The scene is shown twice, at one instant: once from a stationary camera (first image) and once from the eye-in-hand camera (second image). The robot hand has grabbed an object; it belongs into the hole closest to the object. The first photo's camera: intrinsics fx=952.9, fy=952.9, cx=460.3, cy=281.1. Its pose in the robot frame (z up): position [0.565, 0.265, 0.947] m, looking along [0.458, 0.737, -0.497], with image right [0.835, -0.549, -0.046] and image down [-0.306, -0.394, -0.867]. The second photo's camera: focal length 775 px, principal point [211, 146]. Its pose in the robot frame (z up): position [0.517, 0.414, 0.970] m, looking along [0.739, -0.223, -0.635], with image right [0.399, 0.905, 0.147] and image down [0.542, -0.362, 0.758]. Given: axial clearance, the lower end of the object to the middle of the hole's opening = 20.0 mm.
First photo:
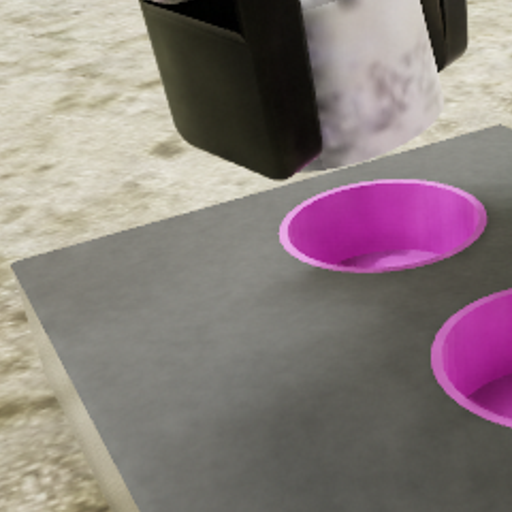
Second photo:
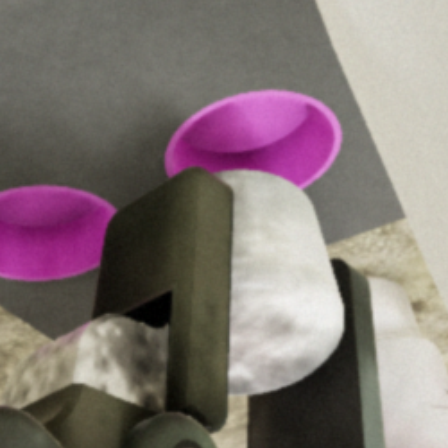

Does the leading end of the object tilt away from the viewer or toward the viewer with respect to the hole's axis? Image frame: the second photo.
Away

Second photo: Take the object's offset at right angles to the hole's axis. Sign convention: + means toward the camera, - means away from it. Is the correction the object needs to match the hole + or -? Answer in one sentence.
The correction is -.

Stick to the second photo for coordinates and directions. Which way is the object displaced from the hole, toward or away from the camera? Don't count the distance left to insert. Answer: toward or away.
toward

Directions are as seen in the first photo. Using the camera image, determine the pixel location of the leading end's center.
[347, 122]

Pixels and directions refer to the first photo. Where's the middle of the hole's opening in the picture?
[383, 221]

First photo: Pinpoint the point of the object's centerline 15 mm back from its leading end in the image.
[316, 22]

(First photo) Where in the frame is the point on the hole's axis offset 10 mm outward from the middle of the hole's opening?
[377, 164]

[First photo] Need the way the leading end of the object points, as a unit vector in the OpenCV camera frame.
[0.22, 0.81, 0.54]

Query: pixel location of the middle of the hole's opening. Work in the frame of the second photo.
[253, 153]

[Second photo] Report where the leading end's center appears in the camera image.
[231, 234]

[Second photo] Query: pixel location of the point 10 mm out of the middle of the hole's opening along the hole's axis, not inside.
[263, 196]

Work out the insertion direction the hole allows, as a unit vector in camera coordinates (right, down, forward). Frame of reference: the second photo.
[-0.15, -0.76, 0.64]

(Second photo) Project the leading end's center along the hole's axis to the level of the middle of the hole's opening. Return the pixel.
[213, 143]

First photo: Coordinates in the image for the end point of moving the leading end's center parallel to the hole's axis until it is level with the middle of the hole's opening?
[361, 246]

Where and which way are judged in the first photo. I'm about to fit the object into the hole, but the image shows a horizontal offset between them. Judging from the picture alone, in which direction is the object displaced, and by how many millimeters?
Left, 3.9 mm.

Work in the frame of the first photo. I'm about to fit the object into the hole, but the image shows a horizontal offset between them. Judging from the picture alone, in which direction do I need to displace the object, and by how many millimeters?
Right, 3.9 mm.

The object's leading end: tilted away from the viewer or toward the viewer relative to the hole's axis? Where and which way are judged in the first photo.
Away
